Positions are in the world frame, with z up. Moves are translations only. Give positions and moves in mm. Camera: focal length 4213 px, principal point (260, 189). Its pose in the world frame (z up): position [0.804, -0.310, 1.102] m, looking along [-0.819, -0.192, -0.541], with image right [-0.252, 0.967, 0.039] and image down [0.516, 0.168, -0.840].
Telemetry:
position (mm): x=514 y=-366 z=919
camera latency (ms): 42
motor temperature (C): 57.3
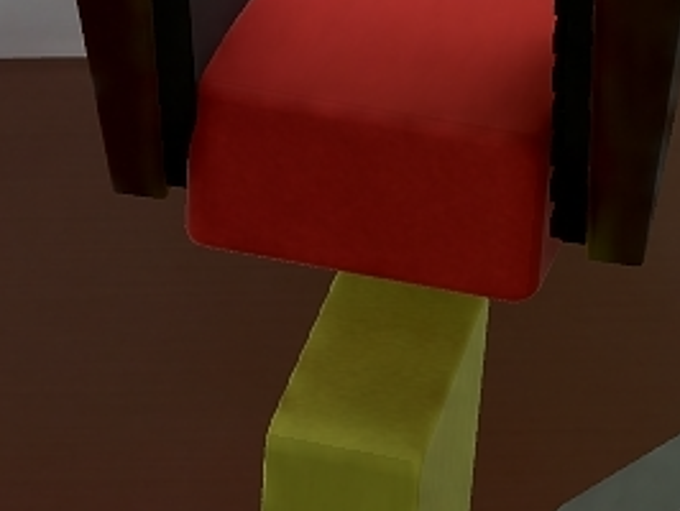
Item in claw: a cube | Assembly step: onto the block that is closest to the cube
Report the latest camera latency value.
42 ms

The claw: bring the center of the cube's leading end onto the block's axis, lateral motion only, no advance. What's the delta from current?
x=4 y=0 z=0
